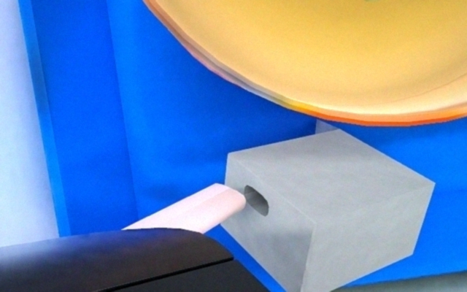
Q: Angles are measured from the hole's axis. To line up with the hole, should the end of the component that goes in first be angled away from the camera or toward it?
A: toward
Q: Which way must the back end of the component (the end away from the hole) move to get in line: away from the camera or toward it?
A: Away from the camera
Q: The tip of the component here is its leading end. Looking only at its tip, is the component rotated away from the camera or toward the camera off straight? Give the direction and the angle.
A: Away from the camera, 26°
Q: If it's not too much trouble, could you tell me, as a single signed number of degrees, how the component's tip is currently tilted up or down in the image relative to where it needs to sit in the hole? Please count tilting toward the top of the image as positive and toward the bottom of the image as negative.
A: +8°
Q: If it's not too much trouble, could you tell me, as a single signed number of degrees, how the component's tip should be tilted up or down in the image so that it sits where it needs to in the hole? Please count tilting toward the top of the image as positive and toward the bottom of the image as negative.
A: -8°
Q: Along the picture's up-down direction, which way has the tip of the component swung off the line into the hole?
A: Upward
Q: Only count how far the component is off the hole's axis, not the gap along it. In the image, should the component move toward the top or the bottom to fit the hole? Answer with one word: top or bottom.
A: bottom
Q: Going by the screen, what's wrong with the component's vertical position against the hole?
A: It's high
